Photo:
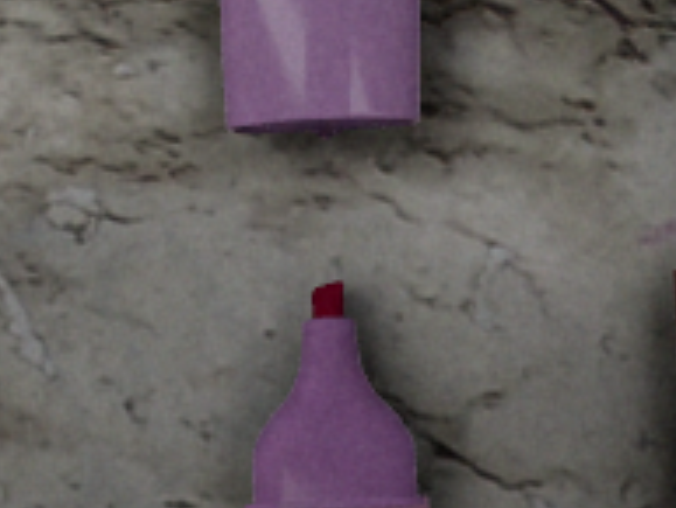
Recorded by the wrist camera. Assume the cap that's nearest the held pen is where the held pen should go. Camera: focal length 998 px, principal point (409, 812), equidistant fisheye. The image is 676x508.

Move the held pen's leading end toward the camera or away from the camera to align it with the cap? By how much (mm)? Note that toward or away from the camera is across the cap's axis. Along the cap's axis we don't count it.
Hard to tell from this view: probably between 14.0 mm toward and 6.0 mm away. A closer look or another angle would help.
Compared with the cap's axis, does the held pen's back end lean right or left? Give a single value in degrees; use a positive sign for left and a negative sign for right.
0
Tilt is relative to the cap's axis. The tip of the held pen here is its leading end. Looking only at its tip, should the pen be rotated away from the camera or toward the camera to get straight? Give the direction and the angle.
Toward the camera, 16°
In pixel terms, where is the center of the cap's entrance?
(323, 125)
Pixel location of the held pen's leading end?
(327, 281)
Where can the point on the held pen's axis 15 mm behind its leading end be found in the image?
(331, 388)
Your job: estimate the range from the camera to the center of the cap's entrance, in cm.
13.3 cm
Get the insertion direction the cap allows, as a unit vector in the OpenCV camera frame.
[-0.02, -0.83, -0.56]
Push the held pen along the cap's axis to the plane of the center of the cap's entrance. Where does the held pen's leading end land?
(322, 129)
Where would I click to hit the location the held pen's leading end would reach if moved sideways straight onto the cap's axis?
(329, 283)
